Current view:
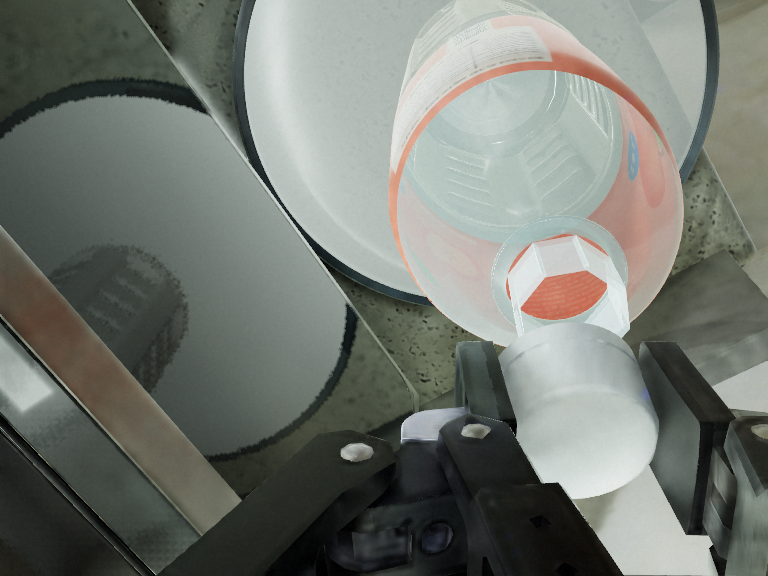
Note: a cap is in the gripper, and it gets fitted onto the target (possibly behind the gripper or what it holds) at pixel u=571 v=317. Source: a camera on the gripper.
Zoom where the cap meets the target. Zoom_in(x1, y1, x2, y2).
zoom_in(400, 240, 690, 530)
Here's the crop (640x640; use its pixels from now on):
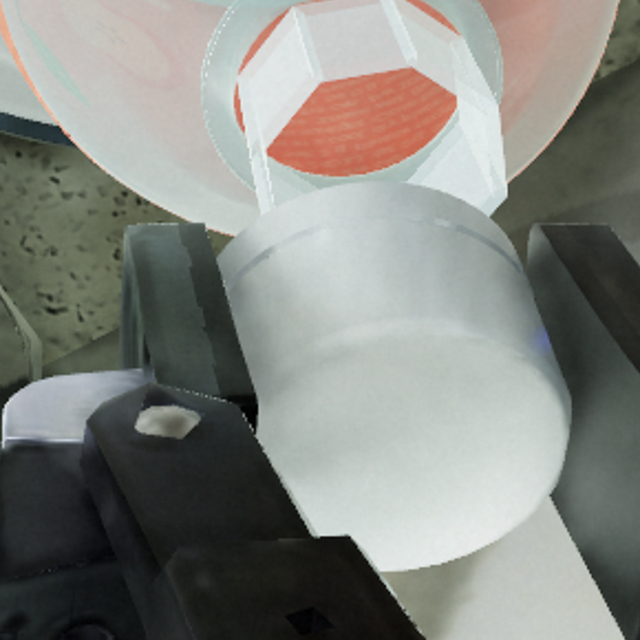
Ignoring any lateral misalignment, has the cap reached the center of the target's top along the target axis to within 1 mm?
No
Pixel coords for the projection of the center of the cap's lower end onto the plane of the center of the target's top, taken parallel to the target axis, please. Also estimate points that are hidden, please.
[344, 256]
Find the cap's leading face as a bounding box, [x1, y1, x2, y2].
[196, 179, 523, 427]
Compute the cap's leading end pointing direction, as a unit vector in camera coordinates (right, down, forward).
[0.01, -0.56, 0.83]
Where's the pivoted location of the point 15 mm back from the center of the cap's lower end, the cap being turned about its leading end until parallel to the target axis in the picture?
[382, 398]
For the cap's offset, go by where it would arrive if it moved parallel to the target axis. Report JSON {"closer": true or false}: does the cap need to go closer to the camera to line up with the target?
{"closer": true}
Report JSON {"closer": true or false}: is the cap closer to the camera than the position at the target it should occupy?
{"closer": false}
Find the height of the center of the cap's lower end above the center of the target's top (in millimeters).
10.3
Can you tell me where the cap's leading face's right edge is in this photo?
[521, 267]
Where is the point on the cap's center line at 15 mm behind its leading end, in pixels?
[388, 419]
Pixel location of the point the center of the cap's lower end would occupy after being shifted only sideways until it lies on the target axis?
[394, 221]
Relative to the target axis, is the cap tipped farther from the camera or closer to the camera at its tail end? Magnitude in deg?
10° farther
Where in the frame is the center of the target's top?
[378, 172]
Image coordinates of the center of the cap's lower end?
[359, 309]
